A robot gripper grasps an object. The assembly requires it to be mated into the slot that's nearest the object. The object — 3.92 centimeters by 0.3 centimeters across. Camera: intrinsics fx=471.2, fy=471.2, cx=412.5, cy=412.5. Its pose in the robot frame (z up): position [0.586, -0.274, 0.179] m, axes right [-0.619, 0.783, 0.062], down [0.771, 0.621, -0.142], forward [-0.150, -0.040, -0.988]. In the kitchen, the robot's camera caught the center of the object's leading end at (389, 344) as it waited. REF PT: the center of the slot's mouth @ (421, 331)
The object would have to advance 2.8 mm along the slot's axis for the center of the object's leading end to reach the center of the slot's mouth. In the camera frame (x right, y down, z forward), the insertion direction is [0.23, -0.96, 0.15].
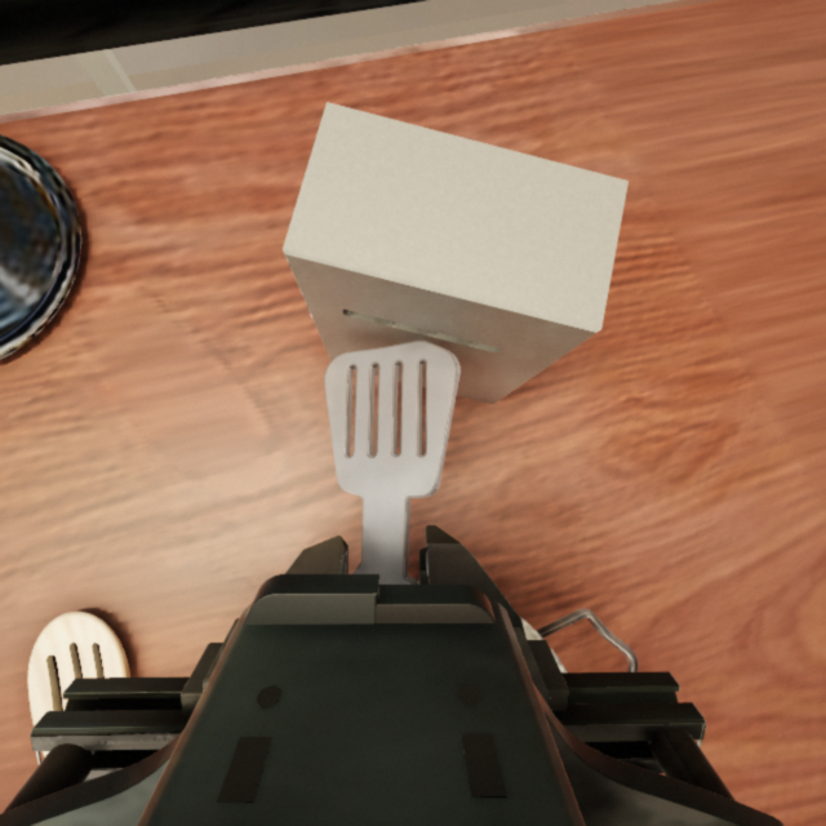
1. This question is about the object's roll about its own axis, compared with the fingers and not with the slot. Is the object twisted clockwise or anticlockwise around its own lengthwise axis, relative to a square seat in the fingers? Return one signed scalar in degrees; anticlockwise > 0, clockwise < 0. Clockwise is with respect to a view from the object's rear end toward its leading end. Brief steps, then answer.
Across its leading end, its midline runs from (346, 348) to (435, 339)
Square in the fingers, that would run from (339, 342) to (438, 345)
So it's rolled about 25° anticlockwise
Final answer: +25
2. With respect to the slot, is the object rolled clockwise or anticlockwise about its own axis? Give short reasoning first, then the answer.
Across its leading end, its midline runs from (346, 348) to (435, 339)
Matched to the slot, that would run from (339, 342) to (438, 345)
So it's rolled about 26° anticlockwise
Final answer: anticlockwise
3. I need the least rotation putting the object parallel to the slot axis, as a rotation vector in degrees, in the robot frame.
[0, -1, -12]
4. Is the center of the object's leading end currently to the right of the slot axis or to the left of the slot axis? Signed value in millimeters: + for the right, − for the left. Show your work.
Leading end at (389, 344), slot at (421, 331)
Gap along the axis ≈ 2.8 mm
Pushed straight in, it lands at (391, 334)
Its miss has a component of 28.1 px to the left
Scale that way ≈ 3.83 px/mm
Offset = 28.1 / 3.83 = 7.3 mm
Final answer: -7.3
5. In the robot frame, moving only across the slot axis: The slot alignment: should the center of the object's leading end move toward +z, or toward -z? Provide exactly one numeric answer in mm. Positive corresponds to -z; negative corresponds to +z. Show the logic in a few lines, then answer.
Move to the right ≈ 7.3 mm, along [-0.42, 0.91, -0.03]
Move further from the camera ≈ -8.6 mm, along [0.01, -0.03, -1.00]
z: 7.3 × -0.03 + -8.6 × -1.0 = 8.4 mm
Final answer: -8.4
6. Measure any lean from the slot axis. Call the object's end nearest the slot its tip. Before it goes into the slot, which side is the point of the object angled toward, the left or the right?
It's angled toward the left.
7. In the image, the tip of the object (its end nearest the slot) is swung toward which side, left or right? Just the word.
left
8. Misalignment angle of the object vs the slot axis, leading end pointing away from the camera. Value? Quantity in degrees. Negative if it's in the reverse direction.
0
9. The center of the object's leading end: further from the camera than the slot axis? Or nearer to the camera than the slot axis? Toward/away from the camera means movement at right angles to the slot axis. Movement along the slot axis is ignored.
further
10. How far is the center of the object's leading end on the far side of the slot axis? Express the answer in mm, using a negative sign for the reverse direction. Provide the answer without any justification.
+8.6
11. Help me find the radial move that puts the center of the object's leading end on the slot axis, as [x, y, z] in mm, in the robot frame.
[-3.2, 6.9, 8.4]
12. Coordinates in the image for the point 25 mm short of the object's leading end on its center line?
(386, 437)
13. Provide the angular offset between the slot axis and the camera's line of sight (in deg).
71
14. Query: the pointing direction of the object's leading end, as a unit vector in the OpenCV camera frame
[0.02, -0.99, 0.13]
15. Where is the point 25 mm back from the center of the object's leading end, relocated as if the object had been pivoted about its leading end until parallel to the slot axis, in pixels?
(366, 434)
